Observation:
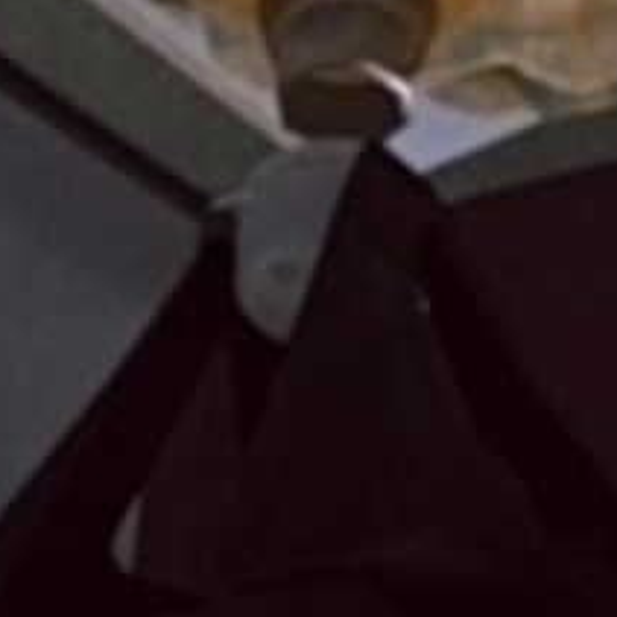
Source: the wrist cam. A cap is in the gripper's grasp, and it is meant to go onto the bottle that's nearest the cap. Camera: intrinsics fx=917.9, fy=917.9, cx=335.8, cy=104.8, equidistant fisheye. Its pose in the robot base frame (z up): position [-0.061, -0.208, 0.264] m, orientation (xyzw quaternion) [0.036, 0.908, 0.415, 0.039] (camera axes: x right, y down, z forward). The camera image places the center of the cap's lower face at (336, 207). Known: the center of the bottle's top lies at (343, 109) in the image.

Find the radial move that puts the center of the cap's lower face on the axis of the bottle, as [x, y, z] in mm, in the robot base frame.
[-0.4, -0.3, 0.0]

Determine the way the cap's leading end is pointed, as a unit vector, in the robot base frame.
[0.03, 0.15, -0.99]

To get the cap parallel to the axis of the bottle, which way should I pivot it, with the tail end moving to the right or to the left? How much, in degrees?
1 degree left

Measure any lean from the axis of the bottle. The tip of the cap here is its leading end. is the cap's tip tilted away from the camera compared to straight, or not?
yes

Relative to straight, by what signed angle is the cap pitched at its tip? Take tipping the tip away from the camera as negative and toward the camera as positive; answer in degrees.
-9°
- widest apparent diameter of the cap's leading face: 188 px
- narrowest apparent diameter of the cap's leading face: 128 px
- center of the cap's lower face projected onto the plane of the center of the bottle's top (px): (341, 110)
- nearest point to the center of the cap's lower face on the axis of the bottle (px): (338, 206)
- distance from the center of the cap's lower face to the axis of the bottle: 0.5 mm
